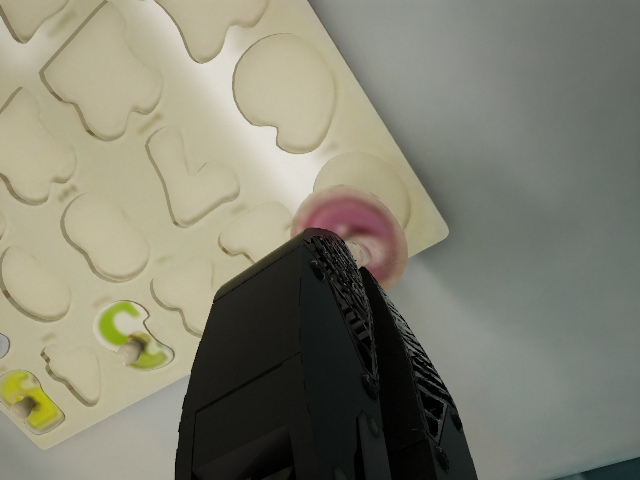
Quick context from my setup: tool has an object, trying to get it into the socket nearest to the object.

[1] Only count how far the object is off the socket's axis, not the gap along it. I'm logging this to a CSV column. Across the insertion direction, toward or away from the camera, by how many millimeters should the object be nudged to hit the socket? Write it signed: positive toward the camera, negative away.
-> 3.7
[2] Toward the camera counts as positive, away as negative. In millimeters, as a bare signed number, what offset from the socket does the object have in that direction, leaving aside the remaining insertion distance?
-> -3.7
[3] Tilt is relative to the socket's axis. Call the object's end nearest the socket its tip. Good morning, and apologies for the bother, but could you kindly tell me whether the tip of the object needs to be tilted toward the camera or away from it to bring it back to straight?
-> Away
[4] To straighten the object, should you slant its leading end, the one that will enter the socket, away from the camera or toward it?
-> away
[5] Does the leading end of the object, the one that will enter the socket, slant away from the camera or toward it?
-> toward
